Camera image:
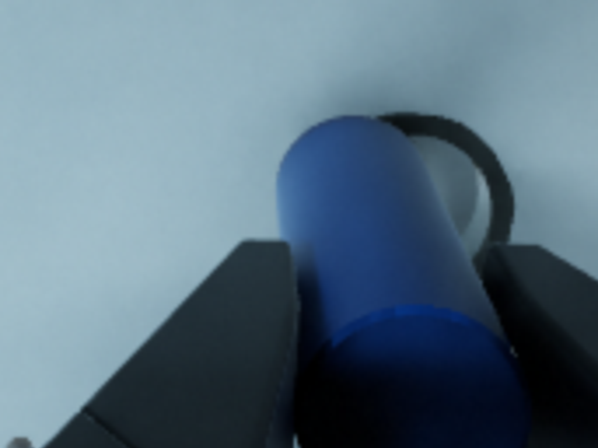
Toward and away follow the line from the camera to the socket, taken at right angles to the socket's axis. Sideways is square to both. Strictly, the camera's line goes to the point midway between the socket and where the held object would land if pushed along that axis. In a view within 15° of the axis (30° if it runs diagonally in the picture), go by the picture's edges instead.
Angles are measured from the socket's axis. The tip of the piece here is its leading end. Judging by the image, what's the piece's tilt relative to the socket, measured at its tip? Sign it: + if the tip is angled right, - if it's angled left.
2°
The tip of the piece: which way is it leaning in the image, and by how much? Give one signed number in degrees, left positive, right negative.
-2°
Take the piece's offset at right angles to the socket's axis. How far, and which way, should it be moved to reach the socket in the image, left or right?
5 mm right
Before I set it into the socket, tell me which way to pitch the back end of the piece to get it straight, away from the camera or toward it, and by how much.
Toward the camera by 2°
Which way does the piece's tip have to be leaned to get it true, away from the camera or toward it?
Away
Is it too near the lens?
Yes
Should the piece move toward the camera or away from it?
away
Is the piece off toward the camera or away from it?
toward
